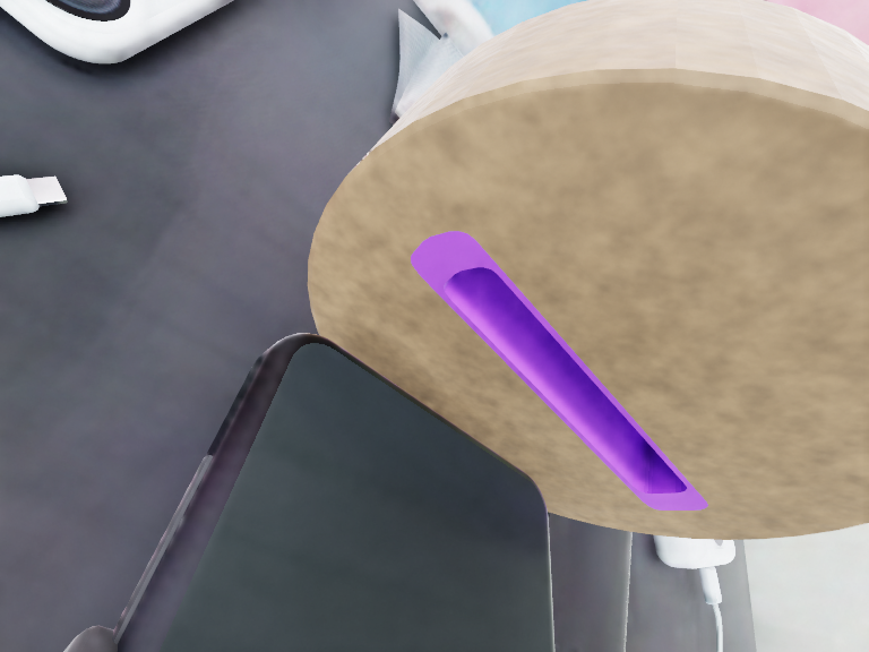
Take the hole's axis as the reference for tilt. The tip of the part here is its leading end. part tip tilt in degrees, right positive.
-12.9

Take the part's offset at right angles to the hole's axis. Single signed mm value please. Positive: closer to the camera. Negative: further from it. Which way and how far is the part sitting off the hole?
-3.5

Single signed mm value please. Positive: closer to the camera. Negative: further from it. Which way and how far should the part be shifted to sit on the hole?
3.5

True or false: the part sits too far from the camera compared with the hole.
True

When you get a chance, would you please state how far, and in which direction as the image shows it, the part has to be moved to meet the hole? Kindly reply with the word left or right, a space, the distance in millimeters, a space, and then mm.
right 28.6 mm

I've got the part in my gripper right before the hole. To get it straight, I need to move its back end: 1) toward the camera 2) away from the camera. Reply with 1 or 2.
2

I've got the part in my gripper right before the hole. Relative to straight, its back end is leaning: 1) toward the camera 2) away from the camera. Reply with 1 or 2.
1
